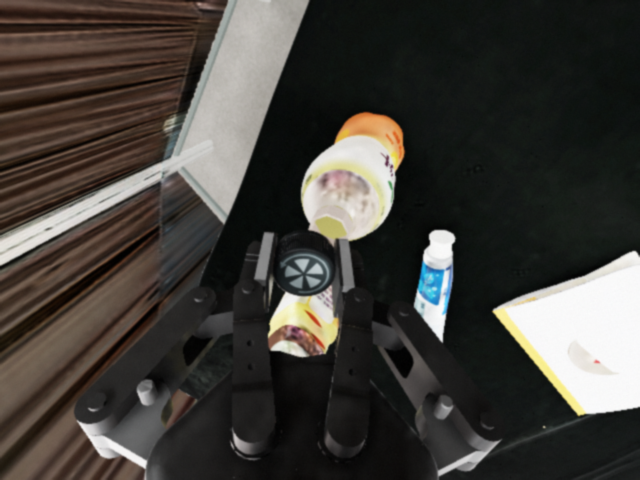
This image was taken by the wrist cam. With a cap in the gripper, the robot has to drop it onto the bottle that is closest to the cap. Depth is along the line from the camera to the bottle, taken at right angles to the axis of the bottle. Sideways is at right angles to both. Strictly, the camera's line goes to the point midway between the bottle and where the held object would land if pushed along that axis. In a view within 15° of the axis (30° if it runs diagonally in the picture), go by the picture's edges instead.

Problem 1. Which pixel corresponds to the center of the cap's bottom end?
(304, 254)
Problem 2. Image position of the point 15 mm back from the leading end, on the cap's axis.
(304, 272)
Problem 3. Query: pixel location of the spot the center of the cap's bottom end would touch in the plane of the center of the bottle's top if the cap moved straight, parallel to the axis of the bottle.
(318, 229)
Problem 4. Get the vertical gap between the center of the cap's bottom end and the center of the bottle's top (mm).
28.5 mm
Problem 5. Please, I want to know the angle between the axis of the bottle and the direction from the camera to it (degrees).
33°
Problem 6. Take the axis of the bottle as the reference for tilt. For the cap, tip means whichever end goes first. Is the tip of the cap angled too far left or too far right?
Too far left
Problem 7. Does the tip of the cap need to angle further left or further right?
Further right
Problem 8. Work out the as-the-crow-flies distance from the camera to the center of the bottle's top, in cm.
20.9 cm
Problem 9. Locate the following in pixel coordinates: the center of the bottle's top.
(328, 233)
